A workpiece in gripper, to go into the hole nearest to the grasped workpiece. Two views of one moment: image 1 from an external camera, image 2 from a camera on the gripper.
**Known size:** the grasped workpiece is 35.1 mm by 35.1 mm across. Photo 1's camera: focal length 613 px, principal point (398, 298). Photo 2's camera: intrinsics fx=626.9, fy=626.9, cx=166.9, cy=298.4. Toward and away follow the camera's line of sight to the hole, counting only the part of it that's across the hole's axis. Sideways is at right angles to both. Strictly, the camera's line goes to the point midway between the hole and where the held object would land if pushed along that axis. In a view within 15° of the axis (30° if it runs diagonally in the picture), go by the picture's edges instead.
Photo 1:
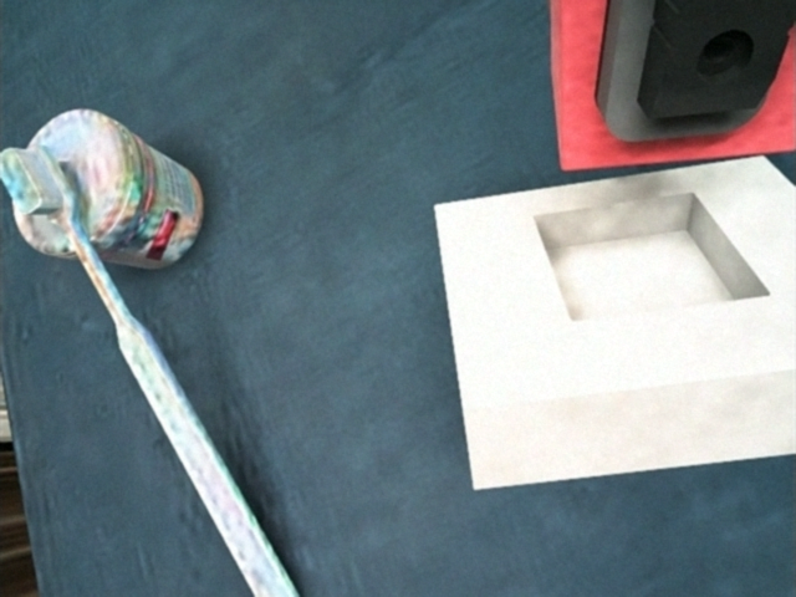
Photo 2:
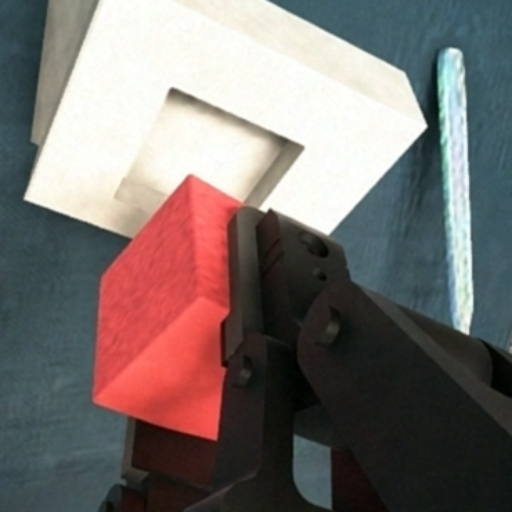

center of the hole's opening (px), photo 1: (638, 250)
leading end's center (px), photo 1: (656, 108)
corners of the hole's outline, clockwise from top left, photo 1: (532, 215), (693, 192), (772, 295), (571, 322)
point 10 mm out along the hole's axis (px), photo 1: (642, 211)
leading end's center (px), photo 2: (206, 260)
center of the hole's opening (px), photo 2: (204, 173)
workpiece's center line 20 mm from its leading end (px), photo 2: (212, 326)
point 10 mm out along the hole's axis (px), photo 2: (205, 198)
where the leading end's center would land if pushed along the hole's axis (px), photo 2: (205, 172)
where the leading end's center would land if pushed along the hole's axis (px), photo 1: (638, 251)
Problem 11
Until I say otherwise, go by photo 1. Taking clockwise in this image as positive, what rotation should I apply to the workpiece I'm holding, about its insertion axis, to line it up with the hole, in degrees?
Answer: -10°
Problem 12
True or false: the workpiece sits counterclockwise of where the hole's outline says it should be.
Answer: False.
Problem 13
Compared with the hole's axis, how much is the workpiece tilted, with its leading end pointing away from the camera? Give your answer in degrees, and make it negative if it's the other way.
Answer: 4
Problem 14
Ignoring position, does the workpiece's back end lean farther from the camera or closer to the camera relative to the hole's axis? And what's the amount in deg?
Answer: 4 degrees closer
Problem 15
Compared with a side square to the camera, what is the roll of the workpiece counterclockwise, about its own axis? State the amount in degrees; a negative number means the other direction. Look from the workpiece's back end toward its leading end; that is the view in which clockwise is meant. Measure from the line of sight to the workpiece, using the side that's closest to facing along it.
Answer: 12
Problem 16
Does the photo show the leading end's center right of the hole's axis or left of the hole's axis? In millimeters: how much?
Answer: 0.2 mm right
